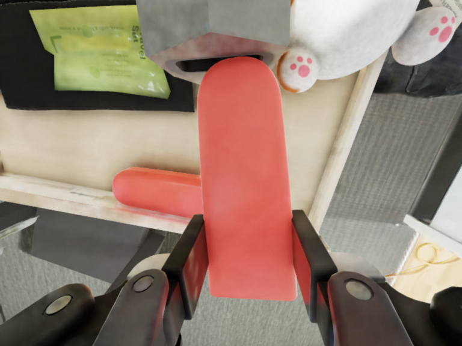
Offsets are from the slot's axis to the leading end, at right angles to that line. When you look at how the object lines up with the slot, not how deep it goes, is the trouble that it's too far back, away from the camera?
No
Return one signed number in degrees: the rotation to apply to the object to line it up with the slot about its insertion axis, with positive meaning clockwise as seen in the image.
6
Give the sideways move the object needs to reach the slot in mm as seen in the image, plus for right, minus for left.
-7 mm
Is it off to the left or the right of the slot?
right
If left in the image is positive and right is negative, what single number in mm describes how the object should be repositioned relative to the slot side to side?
+7 mm
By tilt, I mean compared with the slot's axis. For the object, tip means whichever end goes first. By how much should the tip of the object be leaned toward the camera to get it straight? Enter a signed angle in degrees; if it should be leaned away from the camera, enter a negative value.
7°
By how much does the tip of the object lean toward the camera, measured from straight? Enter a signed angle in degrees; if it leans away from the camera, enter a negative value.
-7°
